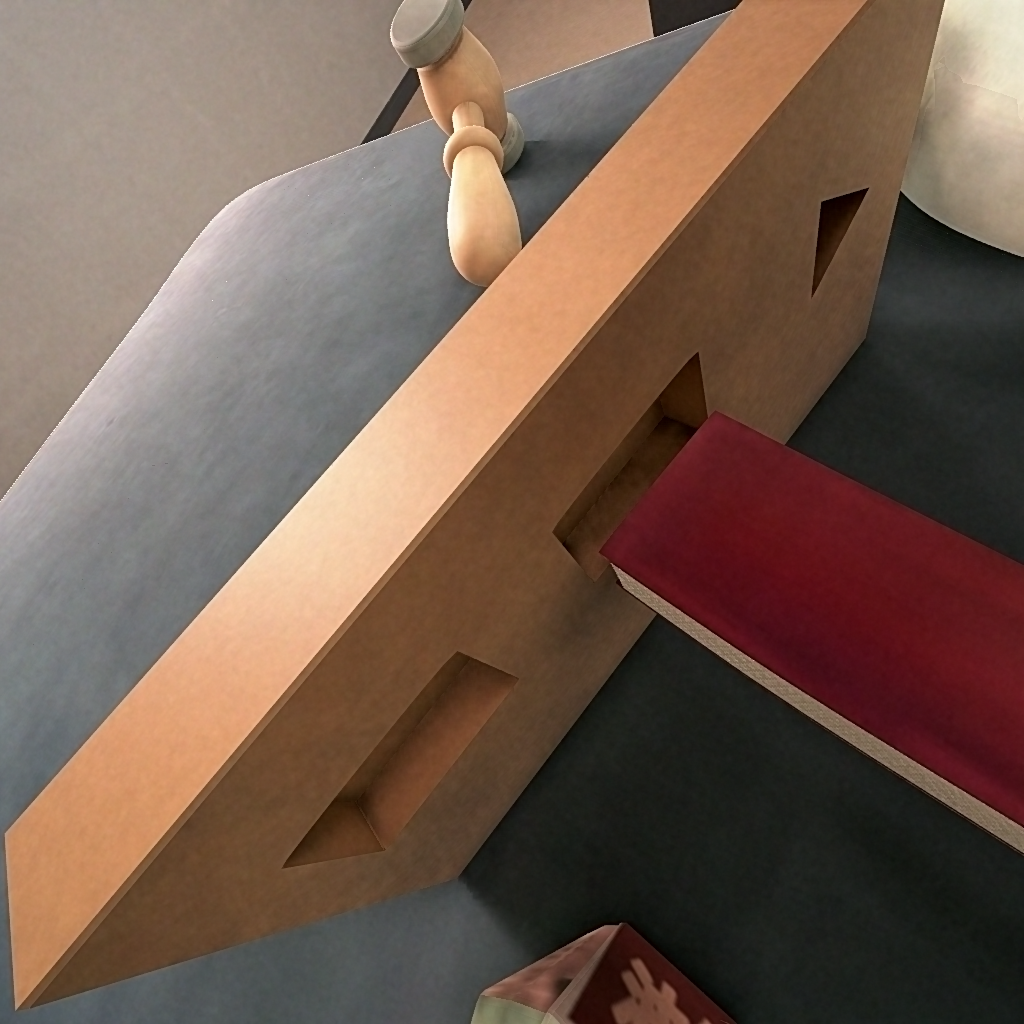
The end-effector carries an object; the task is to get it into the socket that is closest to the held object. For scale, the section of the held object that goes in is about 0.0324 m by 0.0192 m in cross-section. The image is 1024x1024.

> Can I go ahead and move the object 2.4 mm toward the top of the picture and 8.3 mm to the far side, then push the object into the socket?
Not yet. That move goes the wrong way. Tilt the object's tail end 3.6° to the near side, pivoting on its leading end. Move the object 2.4 mm toward the top of the picture and 8.3 mm to the near side. Then guide it straight in.

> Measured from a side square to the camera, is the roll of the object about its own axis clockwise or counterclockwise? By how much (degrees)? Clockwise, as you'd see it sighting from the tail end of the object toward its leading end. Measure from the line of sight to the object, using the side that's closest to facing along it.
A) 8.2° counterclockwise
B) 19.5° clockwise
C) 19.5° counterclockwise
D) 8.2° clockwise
B

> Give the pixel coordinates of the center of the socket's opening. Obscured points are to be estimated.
(641, 475)

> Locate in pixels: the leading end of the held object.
(661, 502)

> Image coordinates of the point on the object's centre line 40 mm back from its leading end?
(901, 638)

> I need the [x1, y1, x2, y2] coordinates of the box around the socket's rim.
[550, 346, 710, 583]

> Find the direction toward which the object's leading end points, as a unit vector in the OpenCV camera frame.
[-0.69, -0.50, 0.53]

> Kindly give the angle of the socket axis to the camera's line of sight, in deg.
64.3°

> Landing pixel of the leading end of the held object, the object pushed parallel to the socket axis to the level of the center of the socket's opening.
(652, 496)

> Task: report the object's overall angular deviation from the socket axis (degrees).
4.1°
